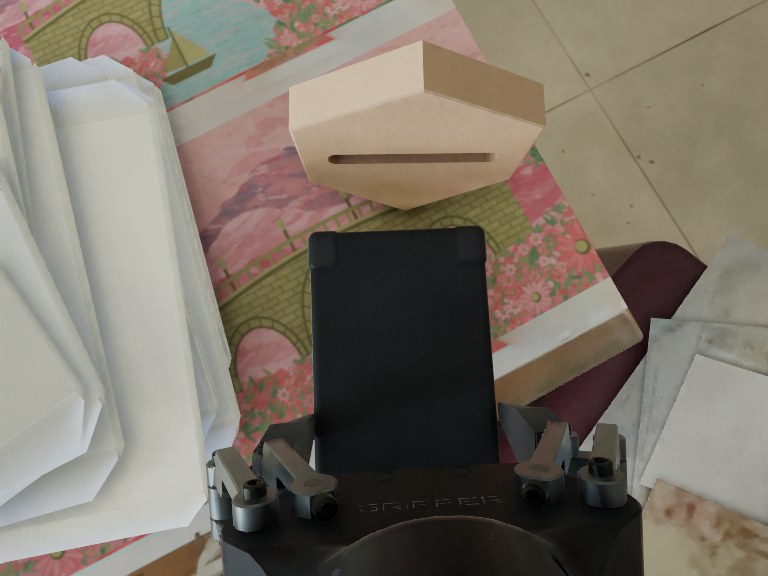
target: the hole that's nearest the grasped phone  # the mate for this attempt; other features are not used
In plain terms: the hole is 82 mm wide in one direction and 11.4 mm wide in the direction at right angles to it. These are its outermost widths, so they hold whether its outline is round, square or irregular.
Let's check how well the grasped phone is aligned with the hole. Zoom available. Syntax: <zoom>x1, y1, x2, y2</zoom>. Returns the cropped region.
<zoom>140, 136, 580, 576</zoom>
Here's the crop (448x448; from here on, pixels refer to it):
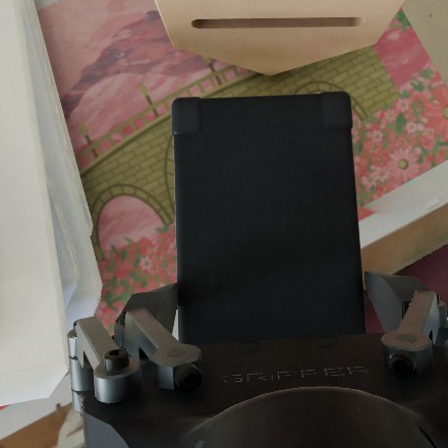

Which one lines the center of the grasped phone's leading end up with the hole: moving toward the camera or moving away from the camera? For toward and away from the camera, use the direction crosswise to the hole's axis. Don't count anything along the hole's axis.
away

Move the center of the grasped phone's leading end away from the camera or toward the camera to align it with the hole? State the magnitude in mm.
6.4 mm away

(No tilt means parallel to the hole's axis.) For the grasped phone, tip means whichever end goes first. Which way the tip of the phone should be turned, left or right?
It should be turned to the right.

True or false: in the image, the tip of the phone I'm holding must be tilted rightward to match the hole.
True

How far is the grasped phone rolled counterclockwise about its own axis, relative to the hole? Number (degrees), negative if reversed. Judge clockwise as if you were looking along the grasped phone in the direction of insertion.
-0.3

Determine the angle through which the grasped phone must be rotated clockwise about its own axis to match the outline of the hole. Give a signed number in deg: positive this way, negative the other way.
-0.3

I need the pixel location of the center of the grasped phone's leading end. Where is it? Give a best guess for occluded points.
(260, 94)

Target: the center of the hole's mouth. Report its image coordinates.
(278, 22)

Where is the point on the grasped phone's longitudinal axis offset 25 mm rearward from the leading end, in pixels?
(263, 149)

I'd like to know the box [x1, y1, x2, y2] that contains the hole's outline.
[189, 16, 367, 28]

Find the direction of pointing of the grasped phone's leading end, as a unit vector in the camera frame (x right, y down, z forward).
[-0.05, -0.99, 0.15]

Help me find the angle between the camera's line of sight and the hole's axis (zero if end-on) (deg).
67.6

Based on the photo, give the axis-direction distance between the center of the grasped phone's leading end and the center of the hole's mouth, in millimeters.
36.2

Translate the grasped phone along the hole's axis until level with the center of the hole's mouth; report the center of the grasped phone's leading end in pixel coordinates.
(259, 18)

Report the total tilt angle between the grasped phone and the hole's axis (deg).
1.8
